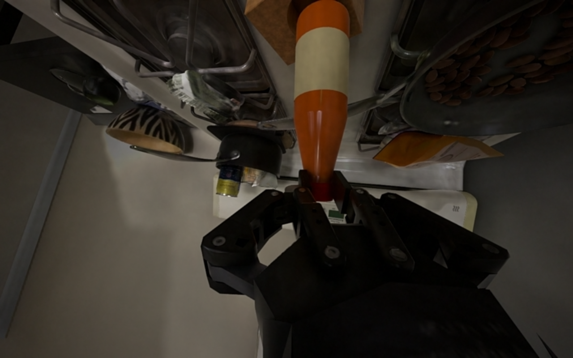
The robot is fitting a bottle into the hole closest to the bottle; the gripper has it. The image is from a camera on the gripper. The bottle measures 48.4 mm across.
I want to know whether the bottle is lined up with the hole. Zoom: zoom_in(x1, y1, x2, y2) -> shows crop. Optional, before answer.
zoom_in(240, 0, 480, 240)
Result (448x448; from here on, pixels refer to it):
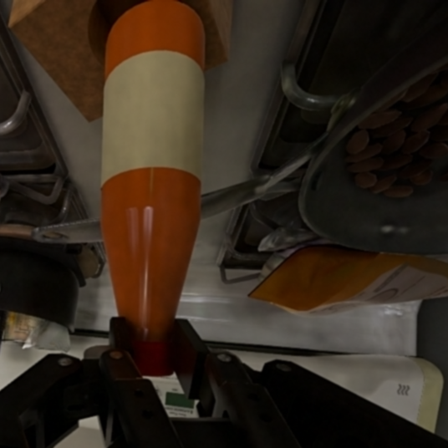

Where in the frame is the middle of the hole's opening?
[136, 35]

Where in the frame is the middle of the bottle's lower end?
[154, 41]

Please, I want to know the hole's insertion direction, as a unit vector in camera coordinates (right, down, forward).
[0.14, -0.98, 0.16]

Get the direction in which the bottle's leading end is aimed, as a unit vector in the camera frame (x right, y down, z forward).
[0.03, -1.00, 0.02]

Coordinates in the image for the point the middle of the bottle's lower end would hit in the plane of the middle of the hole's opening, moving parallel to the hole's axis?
[155, 34]

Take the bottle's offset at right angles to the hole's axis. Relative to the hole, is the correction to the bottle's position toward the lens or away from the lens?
Away from the lens

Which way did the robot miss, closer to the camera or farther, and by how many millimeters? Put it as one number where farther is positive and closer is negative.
-1.1 mm

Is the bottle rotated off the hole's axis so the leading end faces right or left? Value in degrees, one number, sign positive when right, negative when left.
-6

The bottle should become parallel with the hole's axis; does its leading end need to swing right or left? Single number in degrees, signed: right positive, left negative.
+6

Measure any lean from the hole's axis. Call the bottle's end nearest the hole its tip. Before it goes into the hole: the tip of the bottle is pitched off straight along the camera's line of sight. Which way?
Toward the lens

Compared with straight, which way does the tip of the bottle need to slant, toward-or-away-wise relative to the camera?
Away from the camera
